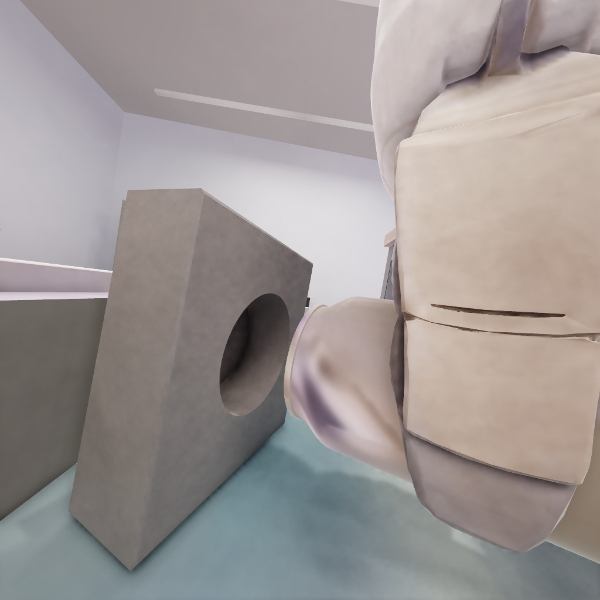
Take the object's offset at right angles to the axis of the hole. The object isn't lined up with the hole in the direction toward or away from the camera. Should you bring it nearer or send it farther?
Farther

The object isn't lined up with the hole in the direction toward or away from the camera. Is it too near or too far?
Too near

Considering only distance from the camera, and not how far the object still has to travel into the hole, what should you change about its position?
Move it farther from the camera

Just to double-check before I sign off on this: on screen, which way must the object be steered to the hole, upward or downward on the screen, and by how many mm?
Downward, 4.0 mm

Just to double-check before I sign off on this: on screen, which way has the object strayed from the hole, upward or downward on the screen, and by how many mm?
Upward, 4.0 mm

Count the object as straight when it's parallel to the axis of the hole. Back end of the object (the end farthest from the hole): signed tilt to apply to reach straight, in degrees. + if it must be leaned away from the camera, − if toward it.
4°

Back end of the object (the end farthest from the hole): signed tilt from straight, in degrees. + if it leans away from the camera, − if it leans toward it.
-4°
